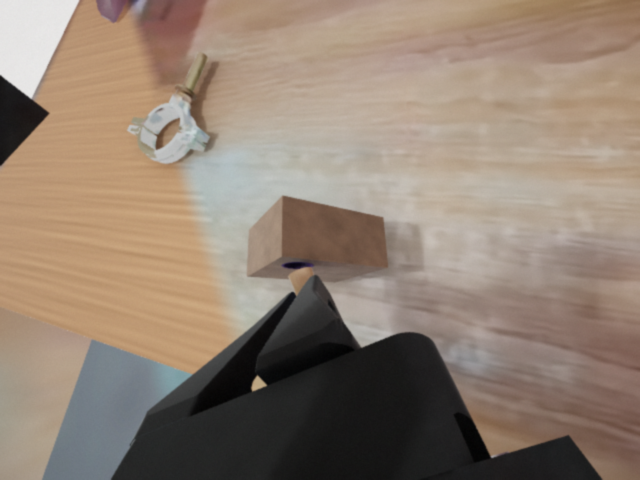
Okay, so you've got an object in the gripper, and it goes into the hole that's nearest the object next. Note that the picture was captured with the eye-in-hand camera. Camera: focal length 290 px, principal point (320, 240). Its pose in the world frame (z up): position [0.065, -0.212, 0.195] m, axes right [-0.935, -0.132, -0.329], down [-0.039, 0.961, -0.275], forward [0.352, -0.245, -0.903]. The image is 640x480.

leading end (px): (300, 272)
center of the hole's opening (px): (297, 265)
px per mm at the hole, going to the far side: 0.4
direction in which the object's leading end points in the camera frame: [-0.36, -0.88, 0.32]
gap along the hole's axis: 0.49 cm
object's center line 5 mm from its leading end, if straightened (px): (300, 282)
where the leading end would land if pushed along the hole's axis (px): (300, 262)
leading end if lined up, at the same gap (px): (297, 275)
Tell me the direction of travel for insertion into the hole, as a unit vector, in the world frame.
[0.17, -0.99, 0.00]
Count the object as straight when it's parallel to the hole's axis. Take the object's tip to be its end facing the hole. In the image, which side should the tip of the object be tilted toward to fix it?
Right
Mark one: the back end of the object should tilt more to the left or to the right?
left
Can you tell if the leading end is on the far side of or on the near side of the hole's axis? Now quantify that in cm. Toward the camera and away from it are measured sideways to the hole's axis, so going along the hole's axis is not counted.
Unclear from this view: probably between 1.10 cm to the near side and 0.00 cm. A closer look or another angle would help.
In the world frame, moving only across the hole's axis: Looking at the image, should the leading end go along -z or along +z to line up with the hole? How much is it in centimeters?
-z, 0.66 cm
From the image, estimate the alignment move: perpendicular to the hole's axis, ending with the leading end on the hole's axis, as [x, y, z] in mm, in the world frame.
[4.0, 0.7, -6.6]
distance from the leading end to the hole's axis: 0.78 cm
